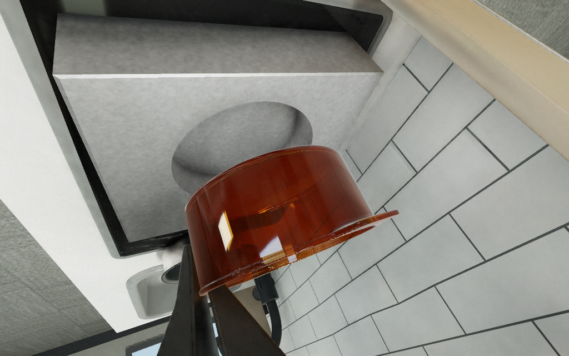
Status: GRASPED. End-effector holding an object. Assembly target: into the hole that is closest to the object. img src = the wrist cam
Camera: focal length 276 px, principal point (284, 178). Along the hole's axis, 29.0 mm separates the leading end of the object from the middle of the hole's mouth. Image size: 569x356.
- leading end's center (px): (265, 185)
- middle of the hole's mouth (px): (247, 159)
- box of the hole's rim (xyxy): [171, 101, 312, 199]
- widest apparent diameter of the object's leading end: 161 px
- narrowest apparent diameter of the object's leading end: 52 px
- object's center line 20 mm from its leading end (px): (279, 222)
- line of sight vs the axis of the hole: 54 deg
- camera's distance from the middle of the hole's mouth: 16.6 cm
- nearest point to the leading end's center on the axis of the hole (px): (263, 199)
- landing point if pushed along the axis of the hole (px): (248, 143)
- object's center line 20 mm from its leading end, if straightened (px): (279, 219)
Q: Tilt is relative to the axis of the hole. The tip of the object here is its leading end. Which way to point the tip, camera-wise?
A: Away from the camera.
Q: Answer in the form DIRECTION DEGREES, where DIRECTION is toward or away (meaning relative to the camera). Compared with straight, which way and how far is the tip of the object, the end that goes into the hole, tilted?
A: toward 12
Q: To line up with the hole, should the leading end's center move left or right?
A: left
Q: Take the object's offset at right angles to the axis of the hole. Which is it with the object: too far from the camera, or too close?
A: Too close to the camera, 13 mm.
